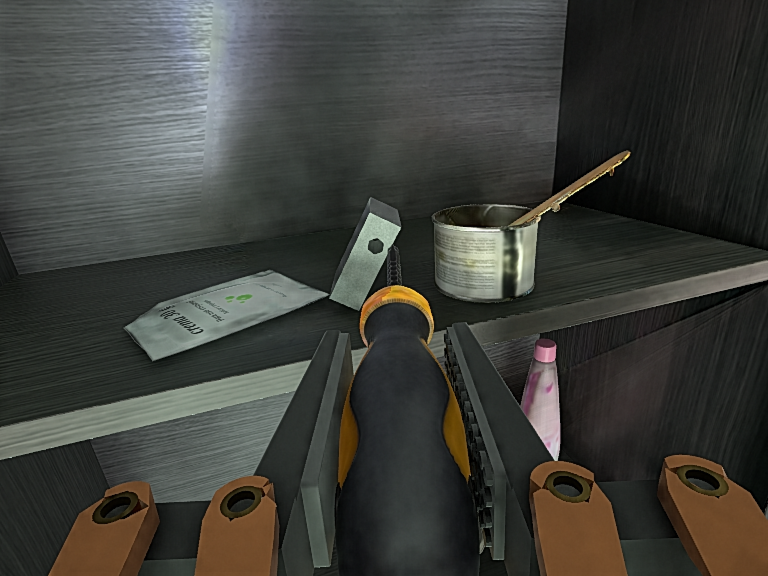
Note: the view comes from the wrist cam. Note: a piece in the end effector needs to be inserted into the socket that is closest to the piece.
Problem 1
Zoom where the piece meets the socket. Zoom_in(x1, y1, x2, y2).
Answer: zoom_in(340, 170, 440, 270)
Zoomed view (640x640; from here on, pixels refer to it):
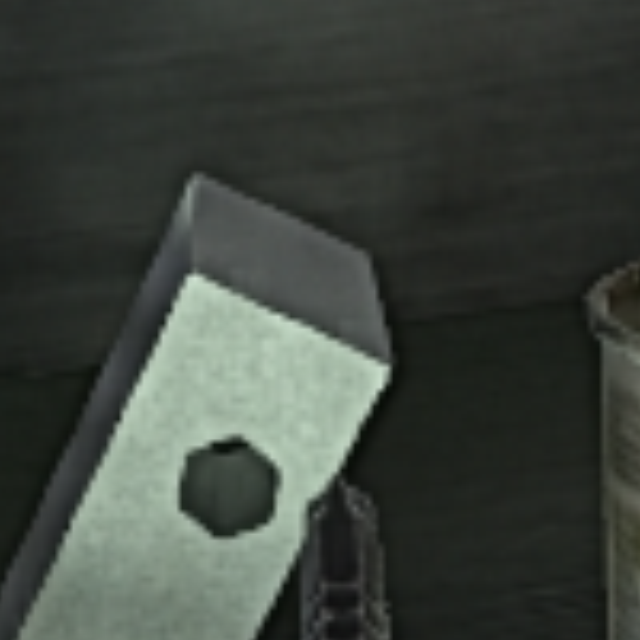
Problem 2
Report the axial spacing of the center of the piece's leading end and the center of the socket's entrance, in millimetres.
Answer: 27 mm
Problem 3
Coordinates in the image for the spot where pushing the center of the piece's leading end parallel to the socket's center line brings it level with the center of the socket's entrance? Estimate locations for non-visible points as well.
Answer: (325, 401)
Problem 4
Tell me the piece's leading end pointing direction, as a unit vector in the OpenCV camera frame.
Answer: [0.00, -0.46, 0.89]
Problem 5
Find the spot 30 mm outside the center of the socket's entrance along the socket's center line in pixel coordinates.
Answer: (229, 595)
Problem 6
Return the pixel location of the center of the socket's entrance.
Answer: (228, 488)
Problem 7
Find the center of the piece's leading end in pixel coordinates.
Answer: (336, 485)
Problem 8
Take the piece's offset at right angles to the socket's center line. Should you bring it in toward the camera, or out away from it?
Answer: Out away from it
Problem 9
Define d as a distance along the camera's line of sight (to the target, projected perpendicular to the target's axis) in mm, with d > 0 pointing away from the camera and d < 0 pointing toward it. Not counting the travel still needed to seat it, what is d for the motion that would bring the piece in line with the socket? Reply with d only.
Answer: 8
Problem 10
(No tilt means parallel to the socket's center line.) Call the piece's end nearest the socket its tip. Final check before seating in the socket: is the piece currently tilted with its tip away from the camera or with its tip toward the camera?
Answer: It is tilted with its tip 5° toward the camera.
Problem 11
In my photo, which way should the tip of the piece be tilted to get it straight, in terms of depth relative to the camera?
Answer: Away from the camera
